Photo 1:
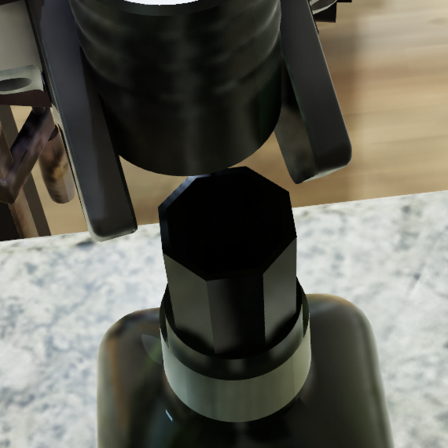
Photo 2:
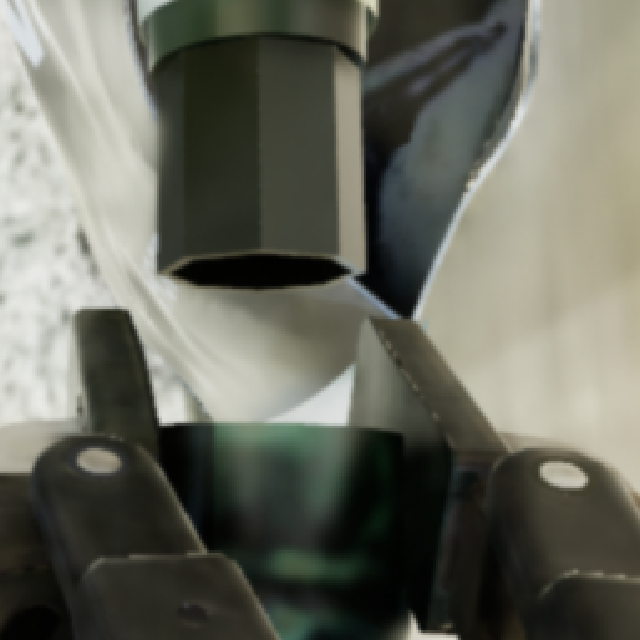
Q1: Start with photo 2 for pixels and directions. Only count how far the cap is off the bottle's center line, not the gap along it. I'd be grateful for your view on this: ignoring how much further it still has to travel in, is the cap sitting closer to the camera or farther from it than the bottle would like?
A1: closer
